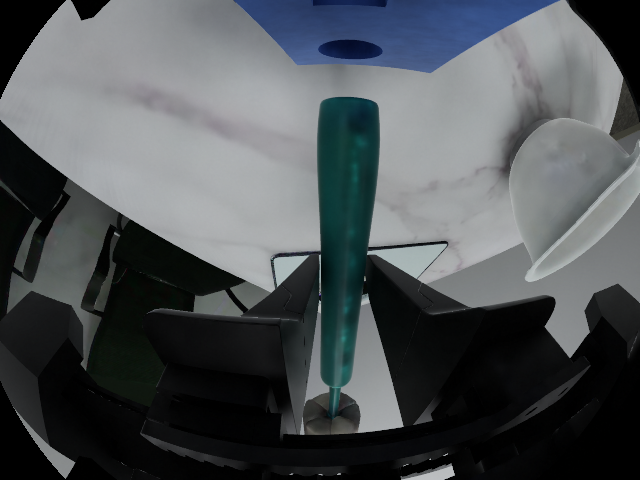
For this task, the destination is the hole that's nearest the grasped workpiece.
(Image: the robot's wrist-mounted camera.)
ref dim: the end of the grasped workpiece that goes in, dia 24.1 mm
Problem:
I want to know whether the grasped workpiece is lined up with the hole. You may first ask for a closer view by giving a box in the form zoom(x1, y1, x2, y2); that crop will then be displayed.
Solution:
zoom(170, 0, 520, 350)
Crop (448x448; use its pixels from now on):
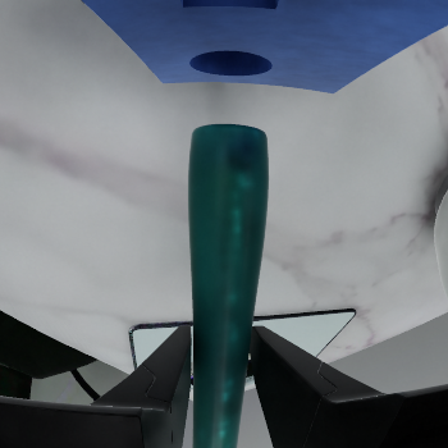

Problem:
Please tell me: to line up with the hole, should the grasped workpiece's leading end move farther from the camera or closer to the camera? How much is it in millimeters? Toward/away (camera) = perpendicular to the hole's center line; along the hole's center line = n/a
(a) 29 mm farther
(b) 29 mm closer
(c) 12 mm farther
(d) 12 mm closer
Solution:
c

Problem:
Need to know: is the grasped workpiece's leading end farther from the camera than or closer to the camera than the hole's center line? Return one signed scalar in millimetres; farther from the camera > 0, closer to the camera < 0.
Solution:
-12

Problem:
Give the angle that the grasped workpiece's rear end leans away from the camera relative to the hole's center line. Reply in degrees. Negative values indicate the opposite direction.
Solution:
-4

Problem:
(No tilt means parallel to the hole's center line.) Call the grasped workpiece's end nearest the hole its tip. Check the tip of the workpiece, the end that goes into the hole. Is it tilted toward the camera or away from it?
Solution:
Away from it

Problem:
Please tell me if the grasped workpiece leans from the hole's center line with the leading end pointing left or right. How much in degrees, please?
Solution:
Left, 1 degree

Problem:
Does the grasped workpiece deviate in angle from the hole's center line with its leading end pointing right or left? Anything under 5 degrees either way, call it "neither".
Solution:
neither

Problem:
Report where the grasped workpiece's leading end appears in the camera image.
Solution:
(229, 129)

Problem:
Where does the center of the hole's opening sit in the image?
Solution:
(231, 64)

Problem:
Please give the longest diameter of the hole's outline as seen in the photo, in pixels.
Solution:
83 px

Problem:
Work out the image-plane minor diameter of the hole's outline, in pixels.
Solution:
25 px

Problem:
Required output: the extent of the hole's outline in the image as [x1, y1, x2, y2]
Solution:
[189, 50, 272, 75]

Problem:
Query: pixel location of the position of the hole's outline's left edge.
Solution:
(189, 64)

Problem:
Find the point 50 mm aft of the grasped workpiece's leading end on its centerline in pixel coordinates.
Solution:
(225, 289)

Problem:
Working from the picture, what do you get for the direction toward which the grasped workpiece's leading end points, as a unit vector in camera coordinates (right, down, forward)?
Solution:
[0.00, -0.93, -0.37]

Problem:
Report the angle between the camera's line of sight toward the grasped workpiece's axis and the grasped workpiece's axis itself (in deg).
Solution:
79 degrees

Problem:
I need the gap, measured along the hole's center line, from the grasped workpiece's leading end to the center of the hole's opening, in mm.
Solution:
25 mm

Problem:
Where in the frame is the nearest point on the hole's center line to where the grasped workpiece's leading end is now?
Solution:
(230, 134)

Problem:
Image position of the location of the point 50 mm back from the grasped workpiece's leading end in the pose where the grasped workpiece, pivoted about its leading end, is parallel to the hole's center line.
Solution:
(223, 286)

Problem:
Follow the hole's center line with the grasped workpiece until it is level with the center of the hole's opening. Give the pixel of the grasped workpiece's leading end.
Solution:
(230, 52)
